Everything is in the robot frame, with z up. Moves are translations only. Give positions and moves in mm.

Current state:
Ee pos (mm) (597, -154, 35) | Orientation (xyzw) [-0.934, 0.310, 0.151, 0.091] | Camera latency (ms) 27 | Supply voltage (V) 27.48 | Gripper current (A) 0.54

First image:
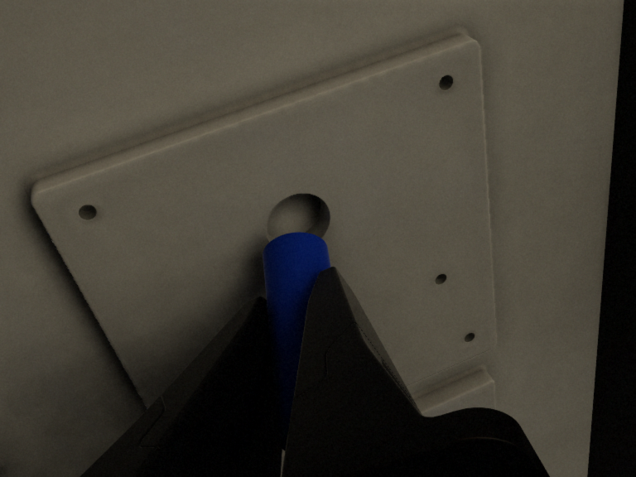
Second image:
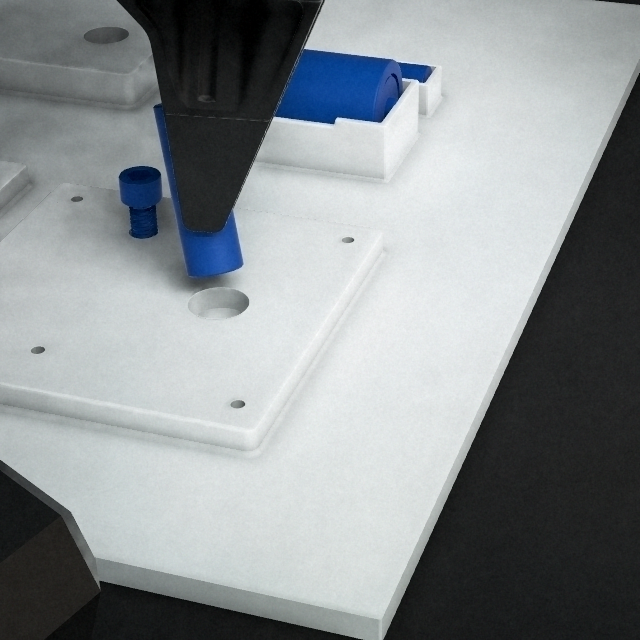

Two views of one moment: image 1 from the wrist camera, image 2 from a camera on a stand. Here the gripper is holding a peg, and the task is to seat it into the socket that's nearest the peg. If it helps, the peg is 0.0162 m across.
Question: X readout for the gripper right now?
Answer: 597 mm
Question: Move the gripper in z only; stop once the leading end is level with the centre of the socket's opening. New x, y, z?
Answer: (597, -154, 27)
